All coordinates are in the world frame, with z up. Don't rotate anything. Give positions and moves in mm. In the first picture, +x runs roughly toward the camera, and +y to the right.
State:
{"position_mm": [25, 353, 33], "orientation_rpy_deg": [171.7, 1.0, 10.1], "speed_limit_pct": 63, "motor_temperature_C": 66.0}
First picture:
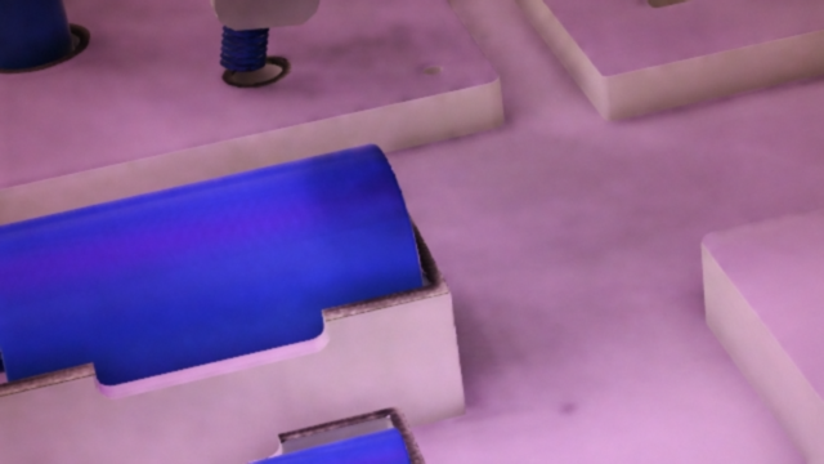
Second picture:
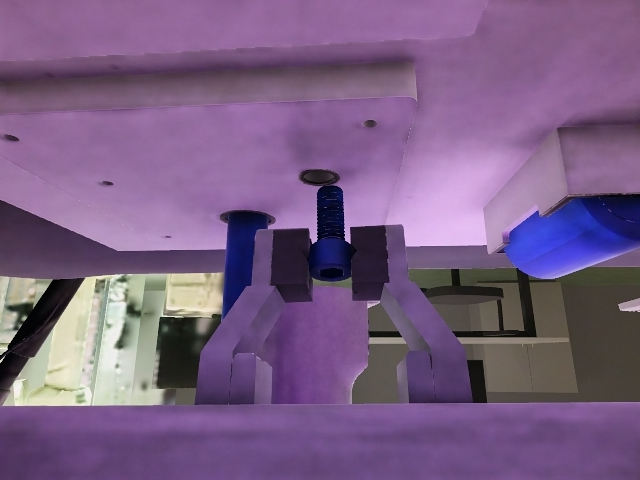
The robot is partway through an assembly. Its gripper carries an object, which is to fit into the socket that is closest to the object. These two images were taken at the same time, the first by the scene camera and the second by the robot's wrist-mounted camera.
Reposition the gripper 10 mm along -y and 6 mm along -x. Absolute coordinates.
[19, 343, 33]
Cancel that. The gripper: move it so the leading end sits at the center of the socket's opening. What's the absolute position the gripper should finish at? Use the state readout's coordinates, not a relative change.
[21, 355, 29]
